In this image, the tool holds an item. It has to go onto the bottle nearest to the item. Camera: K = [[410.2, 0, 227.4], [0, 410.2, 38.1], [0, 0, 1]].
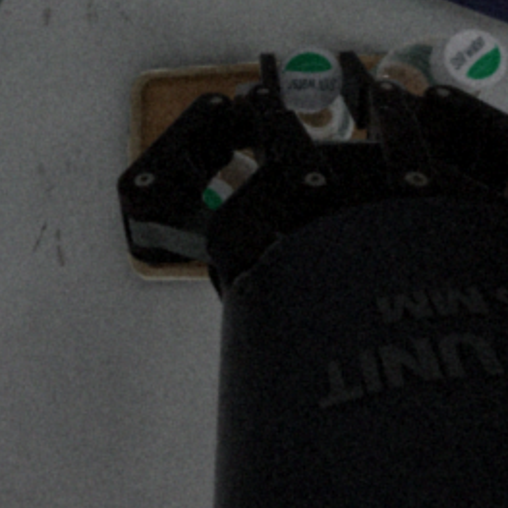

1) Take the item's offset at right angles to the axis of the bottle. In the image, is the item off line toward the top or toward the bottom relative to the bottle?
Toward the top

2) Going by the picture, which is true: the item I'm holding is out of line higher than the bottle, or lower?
higher

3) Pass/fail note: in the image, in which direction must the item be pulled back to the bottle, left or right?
Right
